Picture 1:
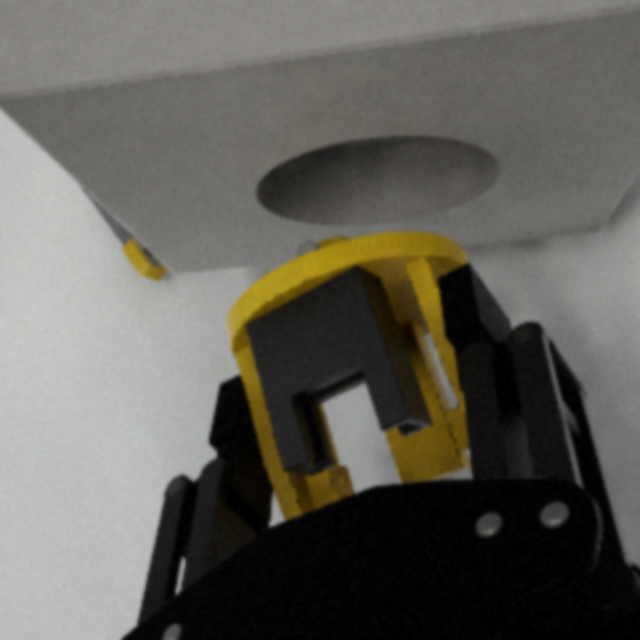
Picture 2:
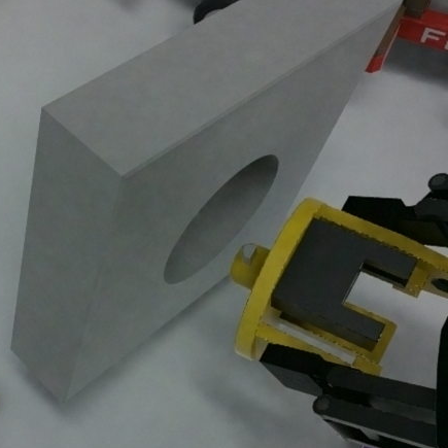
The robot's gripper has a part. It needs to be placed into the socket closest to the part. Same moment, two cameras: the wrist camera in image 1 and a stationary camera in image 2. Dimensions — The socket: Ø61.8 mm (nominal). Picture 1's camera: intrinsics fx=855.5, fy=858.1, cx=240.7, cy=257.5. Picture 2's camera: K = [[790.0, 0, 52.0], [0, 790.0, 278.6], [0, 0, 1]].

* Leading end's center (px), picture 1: (330, 249)
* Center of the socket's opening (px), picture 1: (375, 186)
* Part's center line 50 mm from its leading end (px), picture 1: (393, 440)
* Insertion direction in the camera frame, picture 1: [-0.04, -0.96, 0.29]
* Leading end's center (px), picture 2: (237, 260)
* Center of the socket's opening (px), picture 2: (221, 222)
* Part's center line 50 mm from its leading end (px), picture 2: (374, 320)
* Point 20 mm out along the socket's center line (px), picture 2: (262, 255)
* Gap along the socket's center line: 17 mm
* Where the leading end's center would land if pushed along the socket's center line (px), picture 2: (202, 230)
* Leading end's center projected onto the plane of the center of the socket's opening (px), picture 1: (325, 186)

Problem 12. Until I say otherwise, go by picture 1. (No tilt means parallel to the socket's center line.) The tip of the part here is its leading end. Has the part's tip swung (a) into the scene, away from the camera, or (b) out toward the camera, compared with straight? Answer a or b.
a

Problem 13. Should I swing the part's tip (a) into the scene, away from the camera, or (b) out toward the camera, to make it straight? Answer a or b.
b

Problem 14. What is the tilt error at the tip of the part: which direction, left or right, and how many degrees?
Left, 13°

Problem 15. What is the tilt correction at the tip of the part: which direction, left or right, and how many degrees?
Right, 13°

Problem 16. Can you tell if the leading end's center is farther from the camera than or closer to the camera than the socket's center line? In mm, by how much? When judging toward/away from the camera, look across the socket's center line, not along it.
Closer, 4 mm

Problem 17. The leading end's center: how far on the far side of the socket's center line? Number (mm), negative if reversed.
-4

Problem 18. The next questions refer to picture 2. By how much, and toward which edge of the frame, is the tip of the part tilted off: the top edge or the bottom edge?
16° toward the bottom edge
